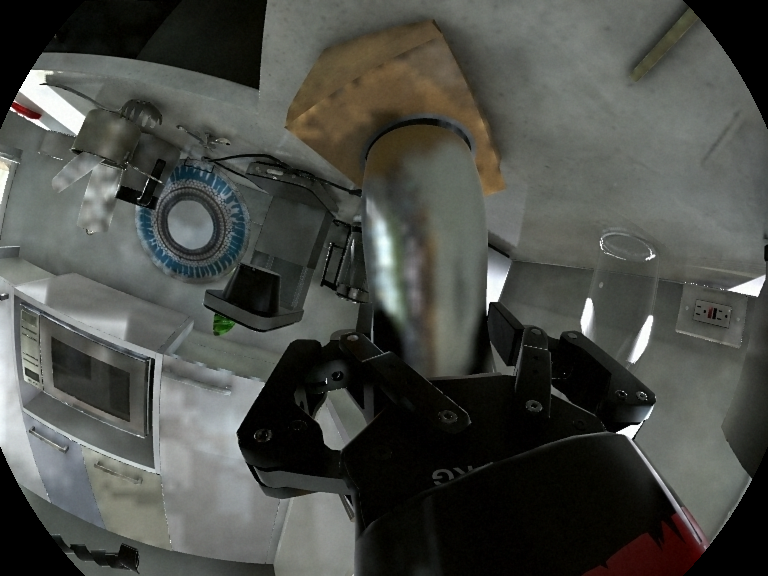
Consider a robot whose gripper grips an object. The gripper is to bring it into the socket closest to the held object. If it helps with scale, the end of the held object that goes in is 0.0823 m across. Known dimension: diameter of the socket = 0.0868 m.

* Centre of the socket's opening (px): [419, 160]
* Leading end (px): [419, 159]
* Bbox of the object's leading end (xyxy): [368, 123, 469, 186]
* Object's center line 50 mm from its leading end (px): [423, 214]
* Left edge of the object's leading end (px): [371, 166]
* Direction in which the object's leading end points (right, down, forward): [0.00, -0.97, 0.25]
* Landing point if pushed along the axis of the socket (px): [417, 153]
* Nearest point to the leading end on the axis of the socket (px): [420, 166]
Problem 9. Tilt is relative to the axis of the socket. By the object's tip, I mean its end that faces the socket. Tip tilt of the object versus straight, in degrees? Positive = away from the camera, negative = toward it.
-3.4°
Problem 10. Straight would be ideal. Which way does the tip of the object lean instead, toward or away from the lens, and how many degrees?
Toward the lens, 3.4°
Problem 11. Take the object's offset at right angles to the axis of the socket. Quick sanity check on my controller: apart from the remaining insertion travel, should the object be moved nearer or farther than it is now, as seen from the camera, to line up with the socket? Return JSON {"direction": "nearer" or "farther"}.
{"direction": "farther"}
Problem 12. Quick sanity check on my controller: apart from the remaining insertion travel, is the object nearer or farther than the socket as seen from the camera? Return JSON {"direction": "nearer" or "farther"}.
{"direction": "nearer"}
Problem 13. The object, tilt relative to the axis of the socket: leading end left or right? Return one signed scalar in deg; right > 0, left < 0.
+7.0
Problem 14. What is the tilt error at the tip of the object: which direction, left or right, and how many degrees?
Right, 7.0°
